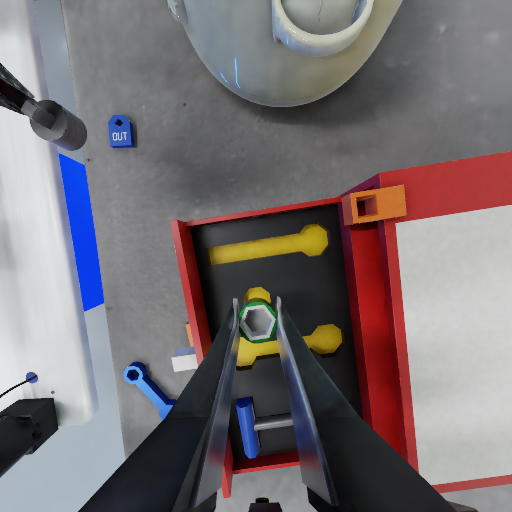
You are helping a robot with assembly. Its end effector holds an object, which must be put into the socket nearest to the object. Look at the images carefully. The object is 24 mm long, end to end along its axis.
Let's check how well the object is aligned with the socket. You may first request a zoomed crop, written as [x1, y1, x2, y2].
[200, 250, 320, 370]
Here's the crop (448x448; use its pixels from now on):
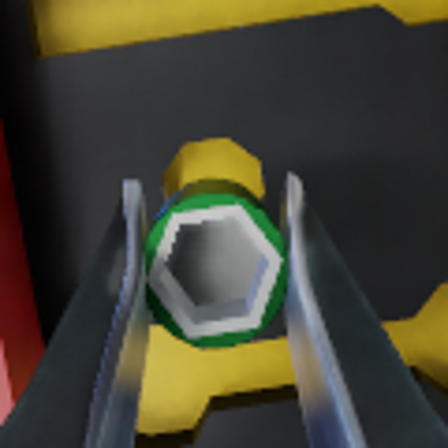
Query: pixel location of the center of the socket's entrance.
(213, 189)
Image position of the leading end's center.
(213, 238)
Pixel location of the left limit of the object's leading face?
(153, 239)
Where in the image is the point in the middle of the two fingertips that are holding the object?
(212, 205)
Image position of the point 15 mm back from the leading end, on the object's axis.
(214, 256)
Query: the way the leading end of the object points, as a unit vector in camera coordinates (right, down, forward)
[0.00, 0.14, 0.99]
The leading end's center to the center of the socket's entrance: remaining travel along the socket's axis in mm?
Hard to tell from this far: roughly 34 to 51 mm. A closer look would settle it.
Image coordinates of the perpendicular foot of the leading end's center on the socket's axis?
(214, 258)
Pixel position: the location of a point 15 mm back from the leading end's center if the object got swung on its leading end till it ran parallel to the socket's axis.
(214, 277)
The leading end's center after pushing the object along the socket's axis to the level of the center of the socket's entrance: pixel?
(213, 174)
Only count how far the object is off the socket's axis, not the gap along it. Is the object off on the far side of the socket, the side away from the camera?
No
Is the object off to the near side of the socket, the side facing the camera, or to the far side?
near
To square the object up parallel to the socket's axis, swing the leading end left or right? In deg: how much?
0.1° right
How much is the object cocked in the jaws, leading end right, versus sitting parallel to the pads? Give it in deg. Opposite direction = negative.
0.3
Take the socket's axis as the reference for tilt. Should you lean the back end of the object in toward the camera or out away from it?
away
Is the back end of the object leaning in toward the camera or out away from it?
toward
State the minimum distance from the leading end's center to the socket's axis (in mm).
4
